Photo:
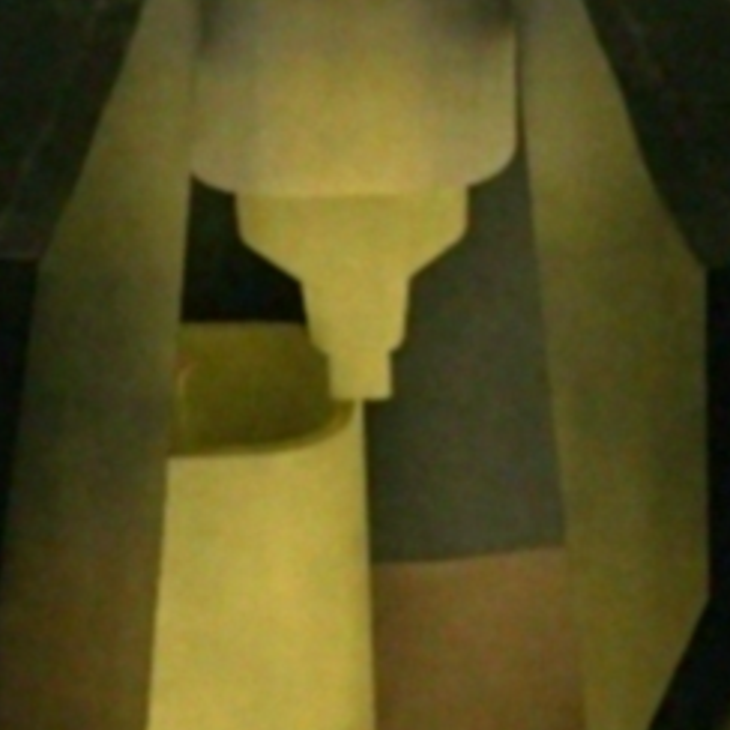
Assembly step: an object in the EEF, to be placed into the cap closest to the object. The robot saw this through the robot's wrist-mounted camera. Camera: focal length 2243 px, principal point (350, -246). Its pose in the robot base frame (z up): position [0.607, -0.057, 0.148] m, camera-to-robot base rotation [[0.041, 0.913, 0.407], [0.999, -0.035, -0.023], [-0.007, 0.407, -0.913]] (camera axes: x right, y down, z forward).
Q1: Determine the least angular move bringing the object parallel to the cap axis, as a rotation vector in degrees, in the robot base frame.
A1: [0, 1, 0]

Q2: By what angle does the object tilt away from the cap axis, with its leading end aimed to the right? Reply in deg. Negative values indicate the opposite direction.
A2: 0

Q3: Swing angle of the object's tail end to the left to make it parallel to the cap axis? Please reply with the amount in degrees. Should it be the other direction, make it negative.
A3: 0

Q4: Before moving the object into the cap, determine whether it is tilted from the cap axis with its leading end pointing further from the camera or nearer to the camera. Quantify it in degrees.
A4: 1° nearer

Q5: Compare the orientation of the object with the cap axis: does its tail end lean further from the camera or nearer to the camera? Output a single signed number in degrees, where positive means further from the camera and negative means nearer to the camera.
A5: 1

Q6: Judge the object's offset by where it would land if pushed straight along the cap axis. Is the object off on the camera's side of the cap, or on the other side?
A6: the camera's side

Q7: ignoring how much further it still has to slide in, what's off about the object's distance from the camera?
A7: it's too close

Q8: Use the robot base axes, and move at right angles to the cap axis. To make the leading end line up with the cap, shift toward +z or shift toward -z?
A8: -z

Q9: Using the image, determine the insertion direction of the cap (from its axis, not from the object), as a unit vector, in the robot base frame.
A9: [1.00, 0.00, 0.00]

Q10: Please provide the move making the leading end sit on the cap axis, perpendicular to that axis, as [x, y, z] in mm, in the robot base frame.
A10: [0.0, -11.9, -2.8]

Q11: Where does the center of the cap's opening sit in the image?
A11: (206, 387)

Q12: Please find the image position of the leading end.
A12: (360, 393)

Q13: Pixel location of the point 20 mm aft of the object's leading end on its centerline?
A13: (351, 169)

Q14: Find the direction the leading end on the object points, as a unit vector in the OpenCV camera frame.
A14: [0.03, 0.92, 0.39]

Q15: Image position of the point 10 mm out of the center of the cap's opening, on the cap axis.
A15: (197, 280)

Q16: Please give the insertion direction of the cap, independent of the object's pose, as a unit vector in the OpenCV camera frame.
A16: [0.04, 0.91, 0.41]

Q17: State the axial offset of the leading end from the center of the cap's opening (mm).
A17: 1.3

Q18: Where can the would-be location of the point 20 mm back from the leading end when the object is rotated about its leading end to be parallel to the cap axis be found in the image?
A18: (349, 172)

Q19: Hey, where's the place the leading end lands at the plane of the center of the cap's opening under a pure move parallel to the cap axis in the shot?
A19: (360, 407)
